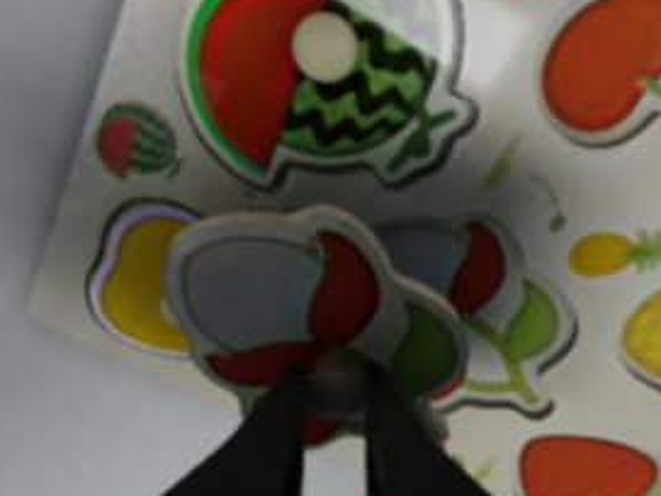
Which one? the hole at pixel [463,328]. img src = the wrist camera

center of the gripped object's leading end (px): [330, 343]
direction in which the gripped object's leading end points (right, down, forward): [-0.01, -0.57, 0.82]
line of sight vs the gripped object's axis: 44°
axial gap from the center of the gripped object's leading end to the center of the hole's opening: 30.0 mm
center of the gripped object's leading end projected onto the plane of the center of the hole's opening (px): [342, 270]
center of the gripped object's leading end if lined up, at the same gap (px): [477, 409]
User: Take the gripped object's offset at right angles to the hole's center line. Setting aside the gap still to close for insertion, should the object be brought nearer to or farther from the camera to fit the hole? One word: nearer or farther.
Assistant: farther
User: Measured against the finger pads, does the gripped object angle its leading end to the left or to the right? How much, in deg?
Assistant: 0°
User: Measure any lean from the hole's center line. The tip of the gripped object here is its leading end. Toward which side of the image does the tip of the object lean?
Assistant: Left
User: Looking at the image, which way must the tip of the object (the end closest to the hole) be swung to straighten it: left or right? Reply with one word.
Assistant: right
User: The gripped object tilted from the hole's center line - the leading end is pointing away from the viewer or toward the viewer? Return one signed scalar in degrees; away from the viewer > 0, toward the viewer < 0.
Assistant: -6
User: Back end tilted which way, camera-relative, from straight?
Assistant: Away from the camera.
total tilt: 7°
